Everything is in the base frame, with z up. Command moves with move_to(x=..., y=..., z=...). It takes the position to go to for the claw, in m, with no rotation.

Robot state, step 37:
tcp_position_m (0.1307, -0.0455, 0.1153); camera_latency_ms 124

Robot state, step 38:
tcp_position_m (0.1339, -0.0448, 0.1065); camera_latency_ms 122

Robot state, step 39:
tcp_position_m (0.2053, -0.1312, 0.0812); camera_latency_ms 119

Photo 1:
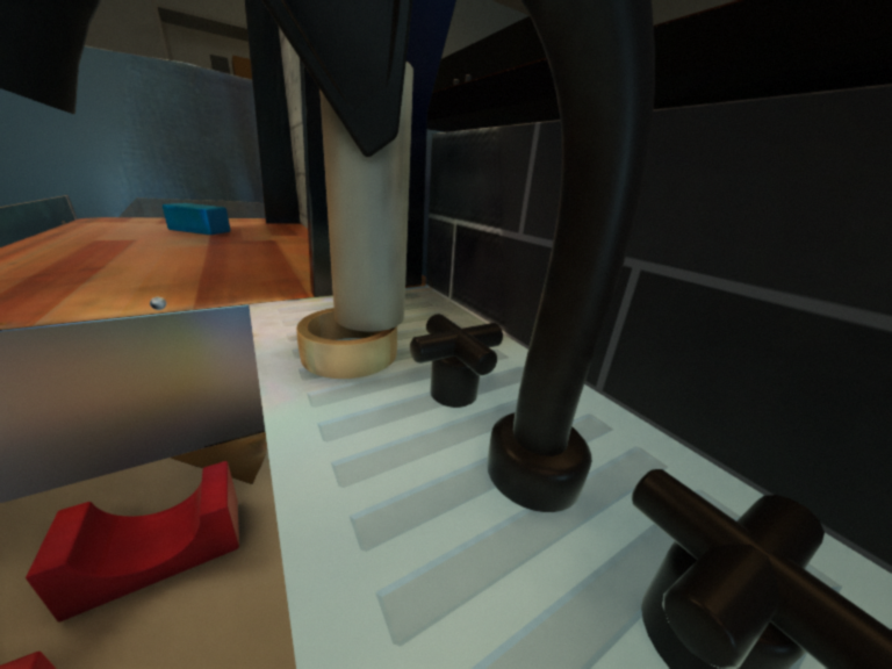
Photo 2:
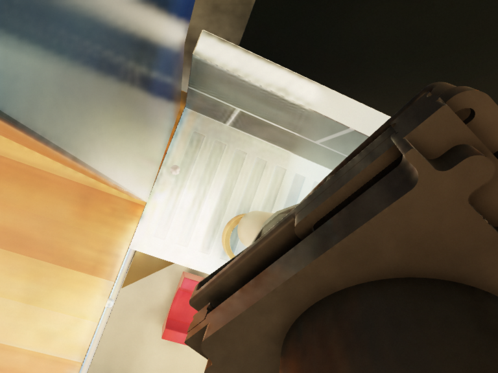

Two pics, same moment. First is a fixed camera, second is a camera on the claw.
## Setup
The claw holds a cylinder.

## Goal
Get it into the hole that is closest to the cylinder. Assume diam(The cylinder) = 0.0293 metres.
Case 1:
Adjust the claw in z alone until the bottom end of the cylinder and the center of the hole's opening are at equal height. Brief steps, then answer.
Now at (0.2053, -0.1312, 0.0812)
Move by (0.0000, 0.0000, -0.0014)
x: 0.2053 + 0.0000 = 0.2053
y: -0.1312 + 0.0000 = -0.1312
z: 0.0812 - 0.0014 = 0.0798
Answer: move_to(x=0.2053, y=-0.1312, z=0.0798)
